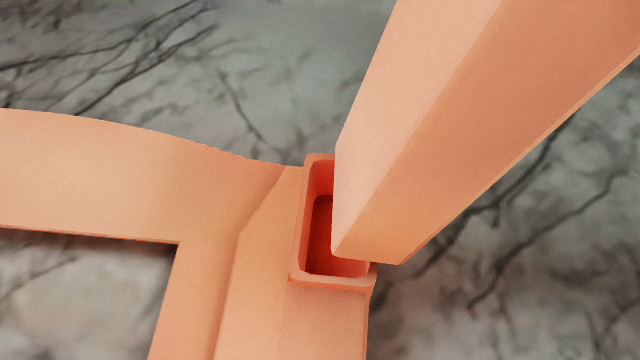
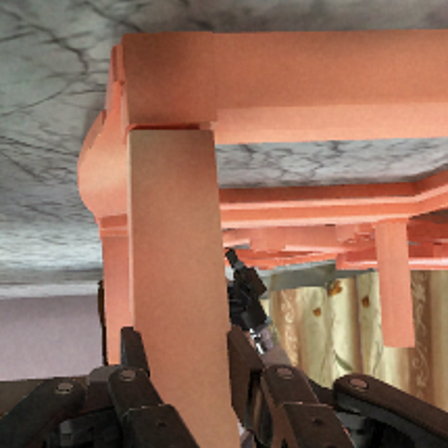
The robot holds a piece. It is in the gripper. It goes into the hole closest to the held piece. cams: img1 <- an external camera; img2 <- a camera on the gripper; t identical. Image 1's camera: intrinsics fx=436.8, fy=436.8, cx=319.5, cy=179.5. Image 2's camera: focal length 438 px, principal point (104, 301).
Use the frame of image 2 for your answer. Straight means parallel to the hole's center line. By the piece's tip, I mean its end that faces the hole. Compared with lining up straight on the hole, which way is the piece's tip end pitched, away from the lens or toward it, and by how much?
Away from the lens, 14°

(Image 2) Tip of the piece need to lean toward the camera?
Yes

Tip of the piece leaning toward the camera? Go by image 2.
No

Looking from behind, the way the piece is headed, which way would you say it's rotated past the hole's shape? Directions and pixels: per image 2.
Counterclockwise.

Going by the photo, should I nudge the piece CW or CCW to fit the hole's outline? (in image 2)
Nudge it 3° CW.

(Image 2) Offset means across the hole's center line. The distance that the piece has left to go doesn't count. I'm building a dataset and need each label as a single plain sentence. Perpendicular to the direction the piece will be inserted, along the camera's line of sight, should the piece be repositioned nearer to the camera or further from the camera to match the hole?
It should be repositioned further from the camera.
